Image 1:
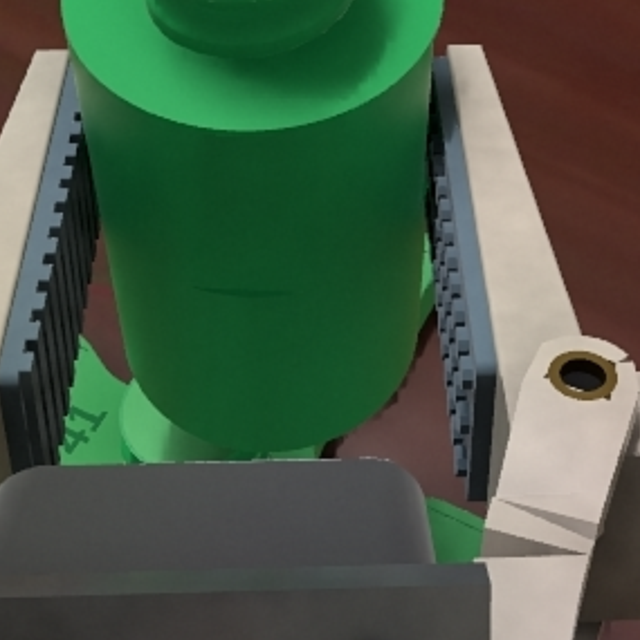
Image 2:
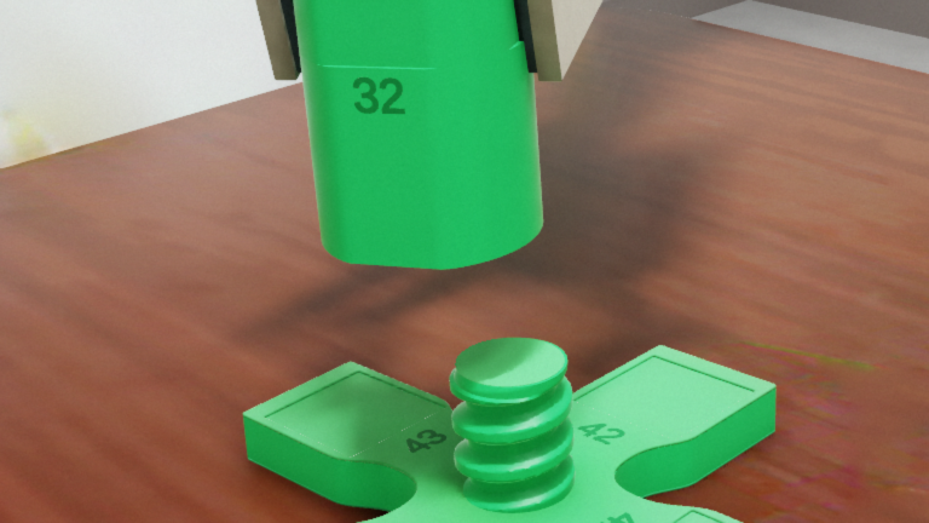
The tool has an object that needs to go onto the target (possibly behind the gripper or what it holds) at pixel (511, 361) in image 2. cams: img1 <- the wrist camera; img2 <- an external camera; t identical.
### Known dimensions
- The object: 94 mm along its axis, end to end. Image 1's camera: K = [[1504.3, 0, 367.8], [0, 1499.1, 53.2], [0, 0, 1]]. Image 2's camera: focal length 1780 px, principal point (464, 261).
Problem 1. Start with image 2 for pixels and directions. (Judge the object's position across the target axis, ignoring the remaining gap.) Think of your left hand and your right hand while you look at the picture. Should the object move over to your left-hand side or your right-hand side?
It should move over to the right-hand side.
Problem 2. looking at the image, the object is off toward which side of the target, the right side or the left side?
the left side
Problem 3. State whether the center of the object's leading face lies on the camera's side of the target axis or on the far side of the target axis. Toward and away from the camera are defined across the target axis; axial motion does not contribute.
far side
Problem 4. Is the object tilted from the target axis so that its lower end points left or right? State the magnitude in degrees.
right, 1 degree
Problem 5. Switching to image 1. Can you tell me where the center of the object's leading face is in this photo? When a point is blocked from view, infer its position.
(271, 318)
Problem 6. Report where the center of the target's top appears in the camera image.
(188, 408)
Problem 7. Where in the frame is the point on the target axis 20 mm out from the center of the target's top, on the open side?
(174, 339)
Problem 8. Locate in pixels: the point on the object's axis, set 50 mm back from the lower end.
(259, 87)
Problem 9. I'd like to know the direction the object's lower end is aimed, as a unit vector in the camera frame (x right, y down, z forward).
[-0.02, 0.68, 0.73]
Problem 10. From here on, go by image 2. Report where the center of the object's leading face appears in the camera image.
(432, 227)
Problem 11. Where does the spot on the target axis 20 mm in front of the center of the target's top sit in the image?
(506, 266)
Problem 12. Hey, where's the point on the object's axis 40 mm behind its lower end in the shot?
(413, 21)
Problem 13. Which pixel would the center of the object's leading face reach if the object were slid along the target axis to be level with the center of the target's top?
(440, 353)
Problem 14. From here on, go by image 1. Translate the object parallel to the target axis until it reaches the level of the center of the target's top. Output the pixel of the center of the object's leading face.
(281, 412)
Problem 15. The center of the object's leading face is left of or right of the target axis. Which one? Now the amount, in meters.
right, 0.0142 m
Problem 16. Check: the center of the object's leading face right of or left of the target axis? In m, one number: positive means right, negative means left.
0.0142
